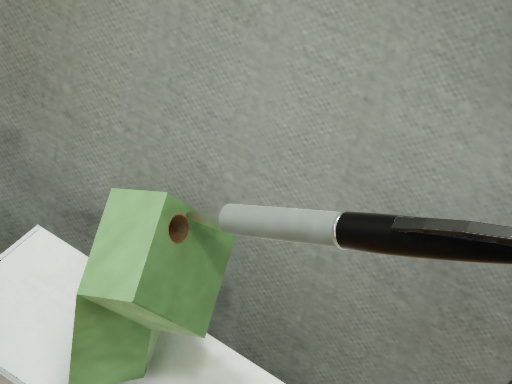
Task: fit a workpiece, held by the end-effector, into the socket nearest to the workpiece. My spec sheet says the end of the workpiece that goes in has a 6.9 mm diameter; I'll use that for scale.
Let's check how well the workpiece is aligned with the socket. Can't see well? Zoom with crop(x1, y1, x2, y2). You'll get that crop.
crop(130, 150, 260, 280)
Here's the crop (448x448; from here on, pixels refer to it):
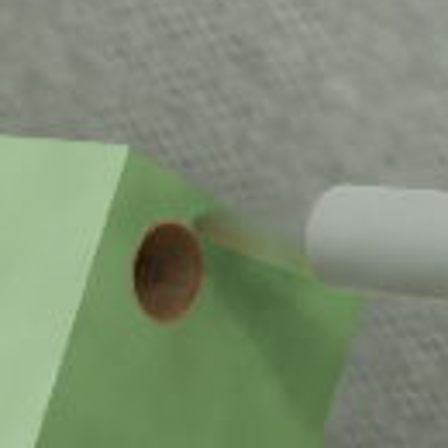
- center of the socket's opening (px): (167, 272)
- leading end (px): (198, 224)
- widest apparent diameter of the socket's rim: 99 px
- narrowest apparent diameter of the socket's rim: 67 px
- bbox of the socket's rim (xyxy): [133, 223, 200, 321]
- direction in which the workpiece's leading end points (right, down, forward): [-0.76, -0.06, 0.64]
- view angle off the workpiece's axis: 47.2 deg
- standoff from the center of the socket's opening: 3 mm
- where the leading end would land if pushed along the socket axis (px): (180, 222)
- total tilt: 0.6 deg
